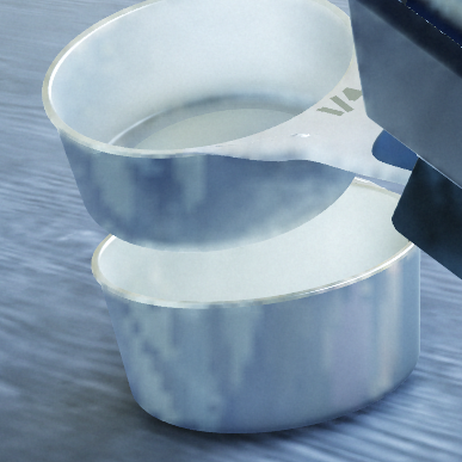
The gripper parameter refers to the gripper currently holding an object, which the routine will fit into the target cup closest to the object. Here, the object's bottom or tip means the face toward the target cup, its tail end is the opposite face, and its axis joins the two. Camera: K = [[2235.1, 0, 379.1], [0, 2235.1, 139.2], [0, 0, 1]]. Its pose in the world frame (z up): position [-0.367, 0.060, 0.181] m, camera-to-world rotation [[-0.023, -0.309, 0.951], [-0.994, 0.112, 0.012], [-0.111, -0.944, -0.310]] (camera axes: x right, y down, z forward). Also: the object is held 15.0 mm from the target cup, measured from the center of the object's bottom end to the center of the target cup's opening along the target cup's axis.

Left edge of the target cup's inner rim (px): (98, 260)

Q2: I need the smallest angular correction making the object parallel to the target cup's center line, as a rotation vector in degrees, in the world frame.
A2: [2, 15, 0]
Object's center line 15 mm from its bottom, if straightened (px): (212, 99)

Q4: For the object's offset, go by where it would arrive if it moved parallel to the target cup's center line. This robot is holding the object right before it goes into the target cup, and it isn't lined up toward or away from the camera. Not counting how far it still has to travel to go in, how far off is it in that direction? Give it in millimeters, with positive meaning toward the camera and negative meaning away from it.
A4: +2 mm

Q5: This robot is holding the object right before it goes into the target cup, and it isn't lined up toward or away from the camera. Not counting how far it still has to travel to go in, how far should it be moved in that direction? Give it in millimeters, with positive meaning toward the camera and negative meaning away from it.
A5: -2 mm
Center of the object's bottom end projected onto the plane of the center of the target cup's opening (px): (233, 245)
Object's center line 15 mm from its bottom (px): (210, 108)

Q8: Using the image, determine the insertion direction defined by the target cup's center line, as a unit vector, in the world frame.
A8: [0.00, 0.00, -1.00]

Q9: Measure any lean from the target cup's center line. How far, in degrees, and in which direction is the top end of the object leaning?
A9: 3° to the left

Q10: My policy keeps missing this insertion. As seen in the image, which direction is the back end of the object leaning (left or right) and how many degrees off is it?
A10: Left, 3 degrees
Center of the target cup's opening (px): (258, 237)
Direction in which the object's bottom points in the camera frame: [0.13, 0.83, 0.54]

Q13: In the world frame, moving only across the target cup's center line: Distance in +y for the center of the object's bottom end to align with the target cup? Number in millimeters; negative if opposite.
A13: -5

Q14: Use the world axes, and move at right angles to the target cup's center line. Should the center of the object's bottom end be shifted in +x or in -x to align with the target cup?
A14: +x
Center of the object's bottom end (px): (223, 173)

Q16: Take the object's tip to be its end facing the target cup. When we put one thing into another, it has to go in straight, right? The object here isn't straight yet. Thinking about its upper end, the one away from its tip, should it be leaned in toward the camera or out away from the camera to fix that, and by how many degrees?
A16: Out away from the camera, 14 degrees.
